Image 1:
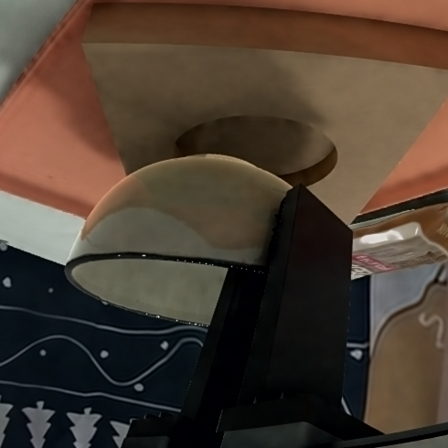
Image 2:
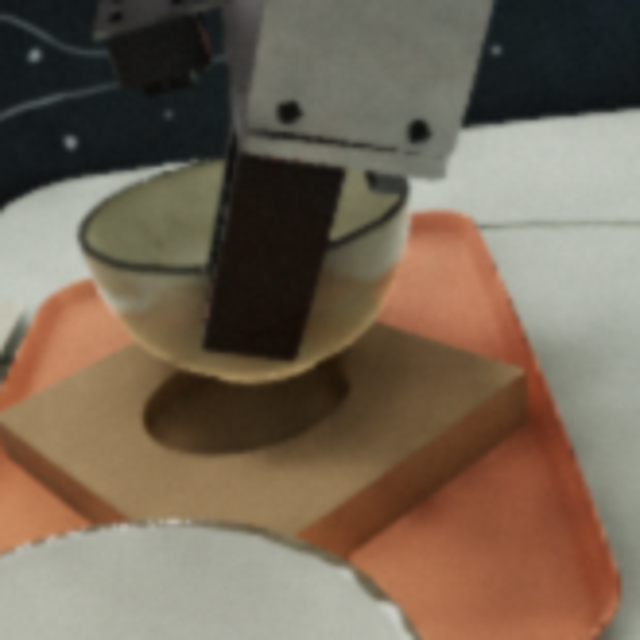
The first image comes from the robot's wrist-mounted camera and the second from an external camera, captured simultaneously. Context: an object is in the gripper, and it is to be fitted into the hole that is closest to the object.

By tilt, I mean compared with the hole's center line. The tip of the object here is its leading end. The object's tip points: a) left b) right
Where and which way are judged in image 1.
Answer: b

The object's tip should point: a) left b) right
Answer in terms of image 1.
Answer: a

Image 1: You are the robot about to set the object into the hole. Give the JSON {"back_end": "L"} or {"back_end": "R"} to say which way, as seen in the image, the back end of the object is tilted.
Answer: {"back_end": "L"}

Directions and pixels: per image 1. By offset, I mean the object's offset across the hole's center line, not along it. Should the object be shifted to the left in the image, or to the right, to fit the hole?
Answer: It should be shifted to the right.

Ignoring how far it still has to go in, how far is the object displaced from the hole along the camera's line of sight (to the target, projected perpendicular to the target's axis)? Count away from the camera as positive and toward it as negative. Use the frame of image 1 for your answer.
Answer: +6 mm

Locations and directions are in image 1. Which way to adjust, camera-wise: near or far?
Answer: Near.

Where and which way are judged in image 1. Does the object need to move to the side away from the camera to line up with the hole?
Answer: No

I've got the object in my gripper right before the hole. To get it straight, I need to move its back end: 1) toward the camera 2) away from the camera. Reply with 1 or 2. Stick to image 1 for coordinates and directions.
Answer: 2

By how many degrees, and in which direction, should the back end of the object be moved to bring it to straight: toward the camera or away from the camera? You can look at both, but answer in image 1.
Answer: 3°, away from the camera

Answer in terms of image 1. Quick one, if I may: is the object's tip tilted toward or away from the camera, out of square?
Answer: Away
